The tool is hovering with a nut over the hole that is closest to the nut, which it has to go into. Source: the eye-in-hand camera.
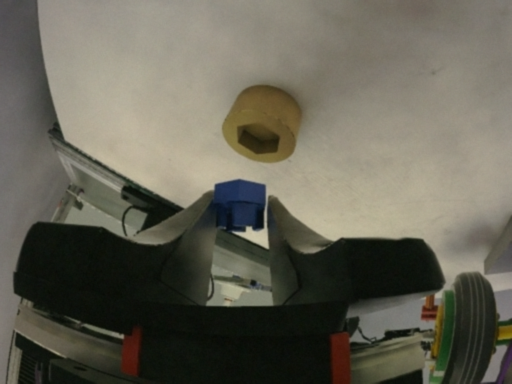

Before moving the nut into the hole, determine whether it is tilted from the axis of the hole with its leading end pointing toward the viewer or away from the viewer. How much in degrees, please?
toward, 7.3 degrees
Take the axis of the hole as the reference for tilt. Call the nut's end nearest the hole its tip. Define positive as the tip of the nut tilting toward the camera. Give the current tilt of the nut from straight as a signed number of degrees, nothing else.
7.3
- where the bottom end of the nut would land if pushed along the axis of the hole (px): (259, 137)
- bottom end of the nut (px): (240, 188)
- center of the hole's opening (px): (257, 139)
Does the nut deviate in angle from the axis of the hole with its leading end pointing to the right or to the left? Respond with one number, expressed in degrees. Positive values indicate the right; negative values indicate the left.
-17.0
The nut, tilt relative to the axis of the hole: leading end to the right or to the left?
left
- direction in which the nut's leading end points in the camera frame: [0.01, -0.95, 0.31]
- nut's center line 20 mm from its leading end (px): (239, 222)
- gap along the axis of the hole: 41.6 mm
